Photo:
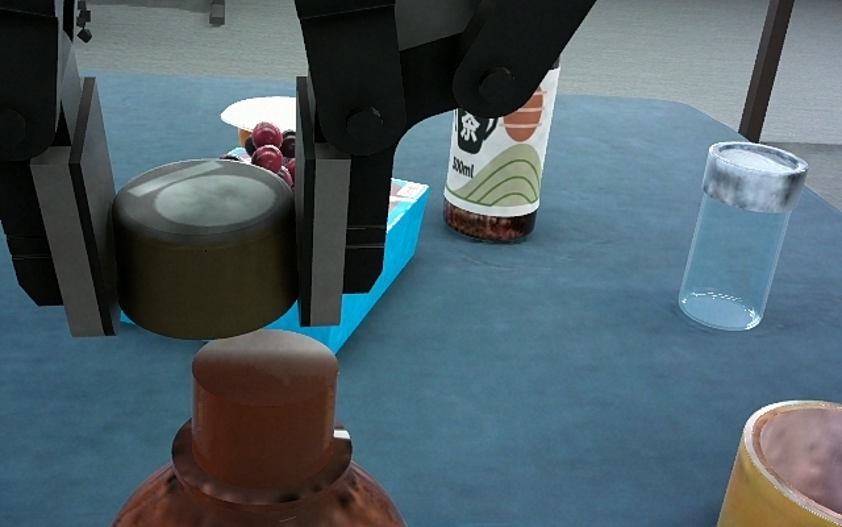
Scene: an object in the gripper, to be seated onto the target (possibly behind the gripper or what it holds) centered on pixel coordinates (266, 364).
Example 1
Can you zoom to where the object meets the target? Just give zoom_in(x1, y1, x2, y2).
zoom_in(20, 110, 430, 520)
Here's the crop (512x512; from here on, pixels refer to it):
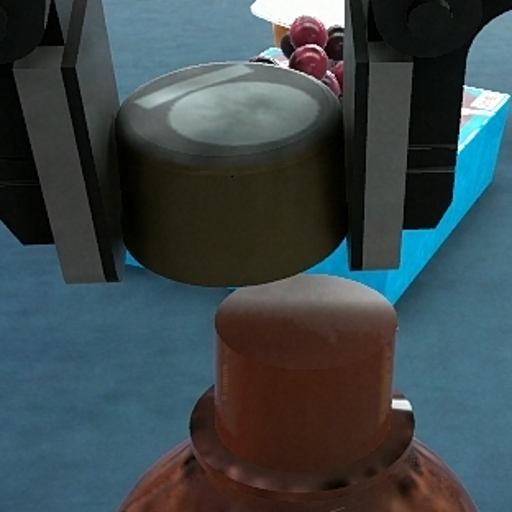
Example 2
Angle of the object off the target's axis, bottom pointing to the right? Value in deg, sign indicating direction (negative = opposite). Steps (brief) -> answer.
Bottom at (238, 222)
10 mm back along its center line: (233, 160)
If it were straight, that would be at (238, 156)
The difference has a component of 4.4 px to the left
At about 7.63 px/mm, that's 4.4 / 7.63 = 0.6 mm
Its rear end leans asin(0.6 / 10) = 3° that way, so its bottom points to the right
So: 3
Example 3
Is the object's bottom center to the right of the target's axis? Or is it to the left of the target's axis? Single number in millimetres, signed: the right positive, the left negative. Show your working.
Bottom at (238, 222), target at (307, 318)
Gap along the axis ≈ 11.1 mm
Pushed straight on, it lands at (238, 292)
Its miss has a component of 69.6 px to the left
Scale that way ≈ 7.26 px/mm
Offset = 69.6 / 7.26 = 9.6 mm
So: -9.6
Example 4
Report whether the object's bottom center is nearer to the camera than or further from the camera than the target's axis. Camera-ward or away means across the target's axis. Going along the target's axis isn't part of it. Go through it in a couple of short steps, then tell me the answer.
Bottom at (238, 222), target at (307, 318)
Gap along the axis ≈ 11.1 mm
Pushed straight on, it lands at (238, 292)
Its miss has a component of 26.4 px further from the camera
Scale that way ≈ 3.71 px/mm
Offset = 26.4 / 3.71 = 7.1 mm
So: further
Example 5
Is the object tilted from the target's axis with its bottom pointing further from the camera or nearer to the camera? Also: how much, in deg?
6° further
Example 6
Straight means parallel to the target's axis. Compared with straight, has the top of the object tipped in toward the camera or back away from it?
It has tipped 6 degrees in toward the camera.
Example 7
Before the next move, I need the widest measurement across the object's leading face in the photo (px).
229
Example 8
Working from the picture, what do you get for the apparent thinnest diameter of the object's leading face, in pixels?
122
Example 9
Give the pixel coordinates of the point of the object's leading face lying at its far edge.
(240, 165)
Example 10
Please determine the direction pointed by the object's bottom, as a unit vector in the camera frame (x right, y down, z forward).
[-0.05, 0.85, 0.53]
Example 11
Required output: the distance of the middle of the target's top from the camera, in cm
17.0 cm
